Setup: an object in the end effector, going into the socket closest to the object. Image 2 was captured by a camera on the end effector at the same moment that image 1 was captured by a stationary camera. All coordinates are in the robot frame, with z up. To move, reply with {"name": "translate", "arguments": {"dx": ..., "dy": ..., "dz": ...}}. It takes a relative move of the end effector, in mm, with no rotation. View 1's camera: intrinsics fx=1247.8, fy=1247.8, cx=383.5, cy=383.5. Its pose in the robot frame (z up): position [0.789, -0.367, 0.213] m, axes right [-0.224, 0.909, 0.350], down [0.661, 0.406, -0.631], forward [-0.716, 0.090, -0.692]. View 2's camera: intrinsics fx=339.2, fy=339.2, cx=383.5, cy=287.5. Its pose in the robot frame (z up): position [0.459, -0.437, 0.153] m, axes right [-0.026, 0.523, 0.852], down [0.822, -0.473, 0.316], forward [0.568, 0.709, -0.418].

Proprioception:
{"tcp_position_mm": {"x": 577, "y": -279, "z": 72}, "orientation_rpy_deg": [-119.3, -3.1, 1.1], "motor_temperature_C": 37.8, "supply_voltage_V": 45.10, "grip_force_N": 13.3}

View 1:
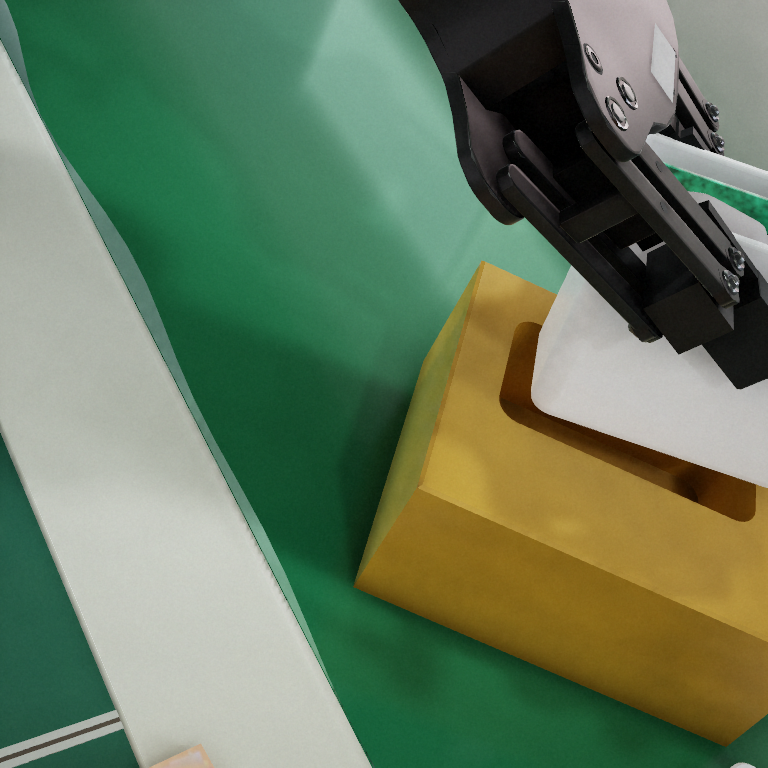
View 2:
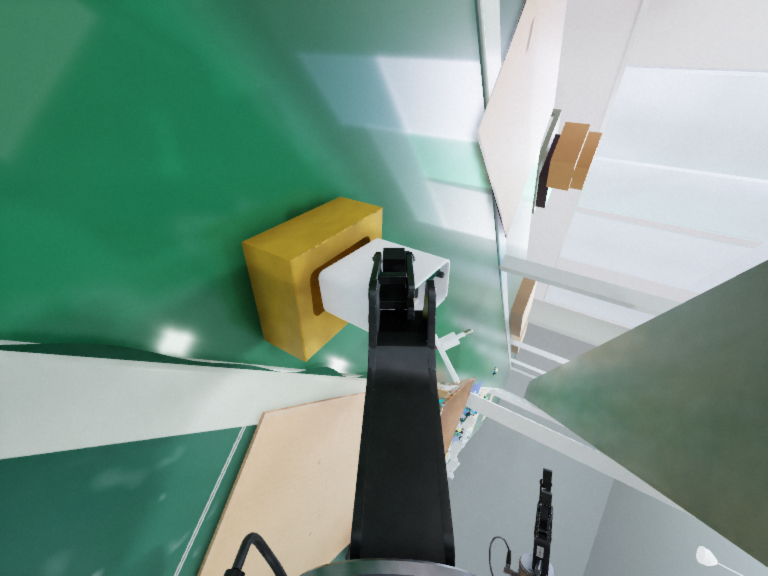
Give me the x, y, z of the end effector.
{"x": 577, "y": -279, "z": 72}
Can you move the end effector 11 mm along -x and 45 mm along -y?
{"name": "translate", "arguments": {"dx": -11, "dy": -45, "dz": 0}}
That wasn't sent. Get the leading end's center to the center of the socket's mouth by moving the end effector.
{"name": "translate", "arguments": {"dx": 1, "dy": -4, "dz": -5}}
